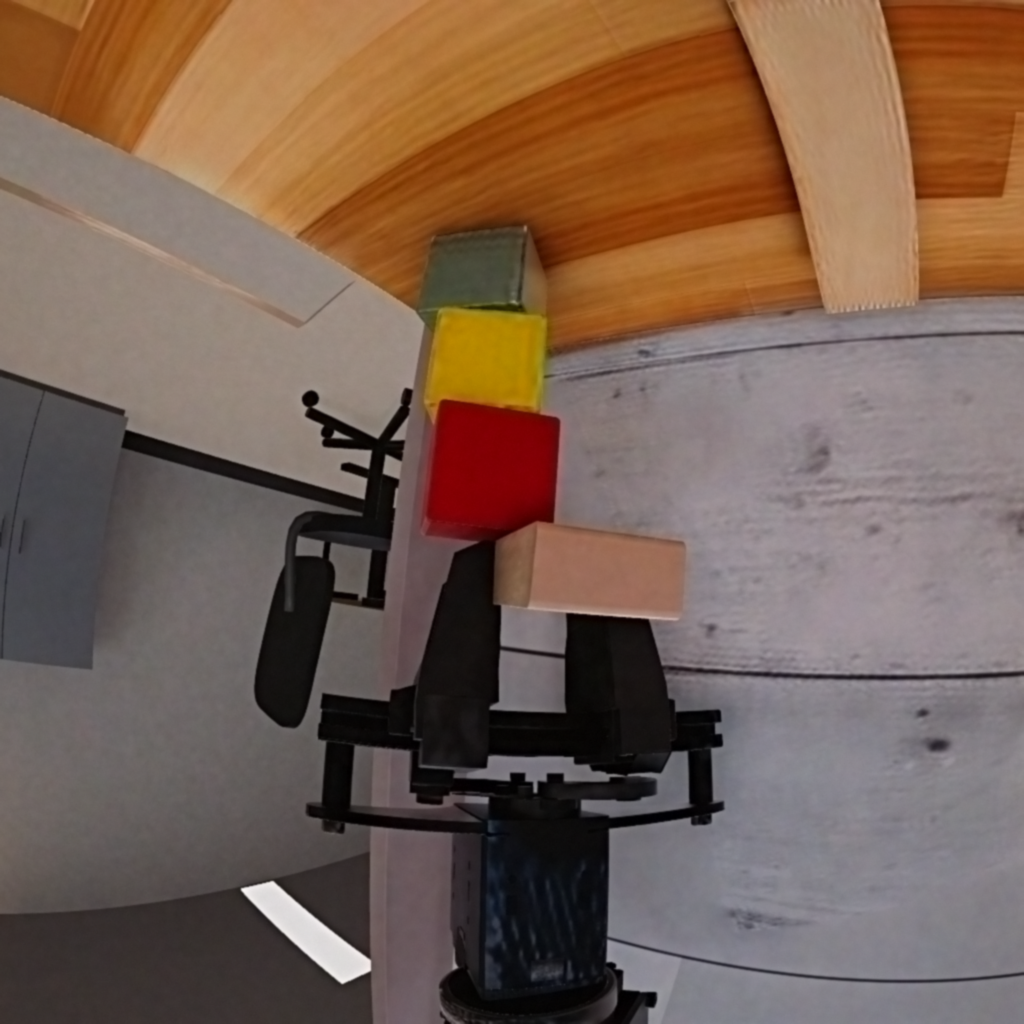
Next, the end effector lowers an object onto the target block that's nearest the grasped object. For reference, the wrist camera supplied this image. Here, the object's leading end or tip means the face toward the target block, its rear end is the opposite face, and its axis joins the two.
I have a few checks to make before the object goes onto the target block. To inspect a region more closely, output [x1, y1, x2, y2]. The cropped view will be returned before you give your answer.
[360, 310, 810, 760]
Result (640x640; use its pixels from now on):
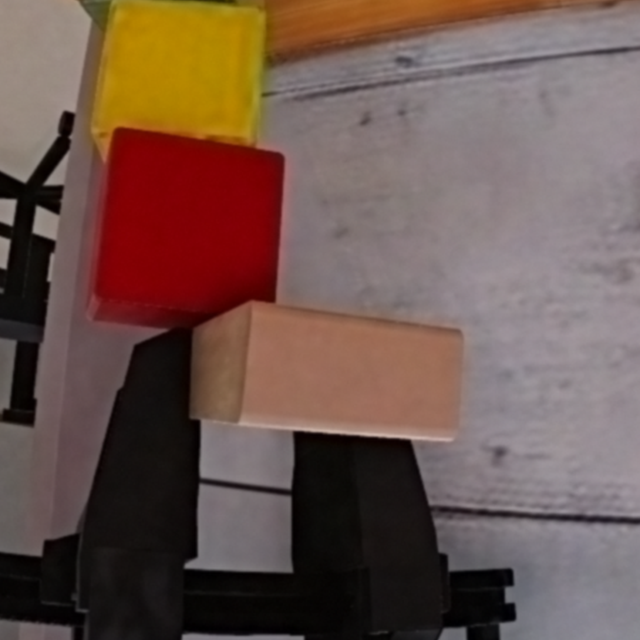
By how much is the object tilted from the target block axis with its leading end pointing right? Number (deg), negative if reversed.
+1
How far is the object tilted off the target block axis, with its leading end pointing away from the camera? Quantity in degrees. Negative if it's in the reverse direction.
0
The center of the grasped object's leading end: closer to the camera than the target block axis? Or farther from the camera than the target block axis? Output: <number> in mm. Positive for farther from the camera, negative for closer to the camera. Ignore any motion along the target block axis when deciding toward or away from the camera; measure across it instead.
+3.7
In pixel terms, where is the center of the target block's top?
[171, 320]
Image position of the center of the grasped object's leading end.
[259, 342]
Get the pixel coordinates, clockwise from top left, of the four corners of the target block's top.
[91, 298], [276, 321], [232, 337], [83, 319]
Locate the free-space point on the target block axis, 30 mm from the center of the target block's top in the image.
[155, 491]
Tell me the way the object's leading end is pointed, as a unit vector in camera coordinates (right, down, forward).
[0.10, -0.98, 0.18]
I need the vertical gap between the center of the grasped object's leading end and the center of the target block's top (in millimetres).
2.1
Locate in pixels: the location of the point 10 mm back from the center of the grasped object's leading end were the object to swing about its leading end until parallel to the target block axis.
[254, 398]
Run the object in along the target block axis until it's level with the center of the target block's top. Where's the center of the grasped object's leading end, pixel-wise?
[260, 331]
